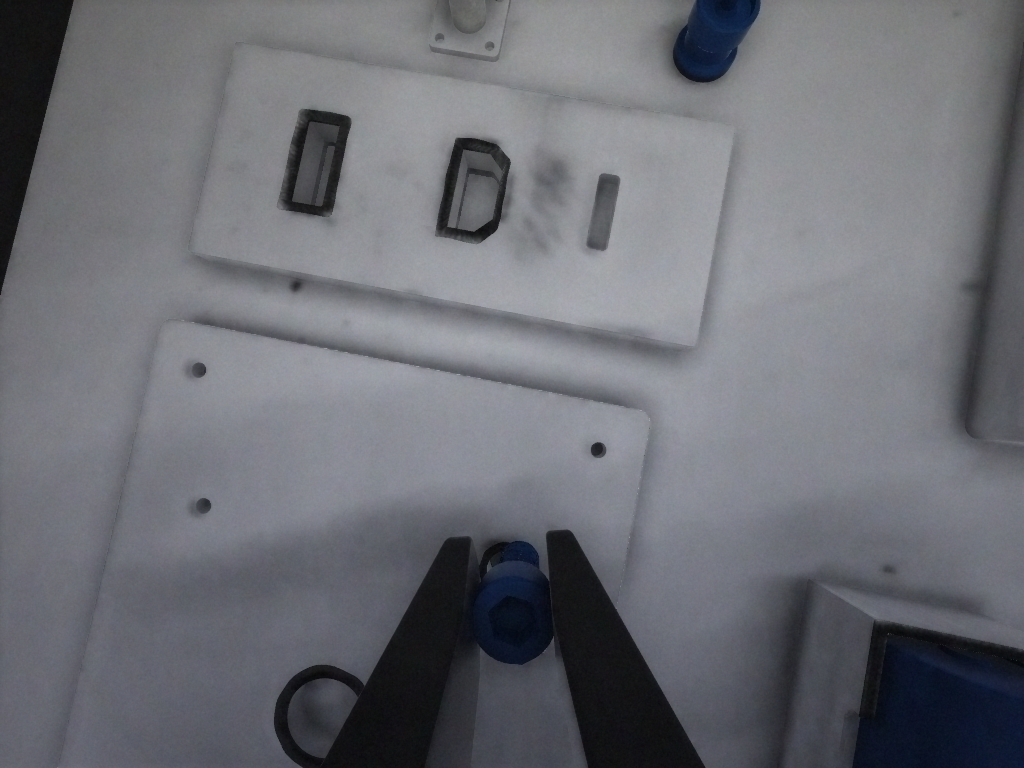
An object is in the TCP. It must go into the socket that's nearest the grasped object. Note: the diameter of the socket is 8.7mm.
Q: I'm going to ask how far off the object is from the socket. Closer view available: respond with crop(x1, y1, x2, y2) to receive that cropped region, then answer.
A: crop(430, 490, 600, 660)
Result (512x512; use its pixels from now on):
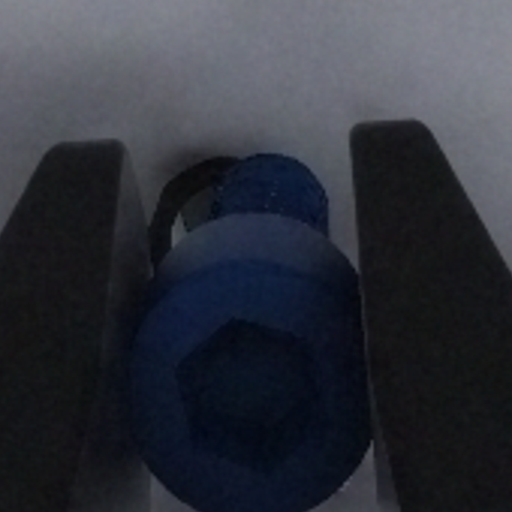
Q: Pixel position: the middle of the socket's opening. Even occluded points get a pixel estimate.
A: (231, 245)
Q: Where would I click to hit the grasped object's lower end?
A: (269, 210)
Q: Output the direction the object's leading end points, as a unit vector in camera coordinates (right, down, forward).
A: [0.05, 0.06, 1.00]
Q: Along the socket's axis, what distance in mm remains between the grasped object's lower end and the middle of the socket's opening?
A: 2.5 mm
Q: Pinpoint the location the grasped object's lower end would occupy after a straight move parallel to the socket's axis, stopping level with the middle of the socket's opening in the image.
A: (270, 199)
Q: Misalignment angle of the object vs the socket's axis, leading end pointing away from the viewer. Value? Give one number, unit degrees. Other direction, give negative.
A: 1
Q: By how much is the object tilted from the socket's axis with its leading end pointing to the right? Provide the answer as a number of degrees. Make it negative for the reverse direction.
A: 1
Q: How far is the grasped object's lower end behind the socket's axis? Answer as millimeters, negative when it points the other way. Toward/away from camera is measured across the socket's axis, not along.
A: -3.5
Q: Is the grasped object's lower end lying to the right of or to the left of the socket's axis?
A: Right
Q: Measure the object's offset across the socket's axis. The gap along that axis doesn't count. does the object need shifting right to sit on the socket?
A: no
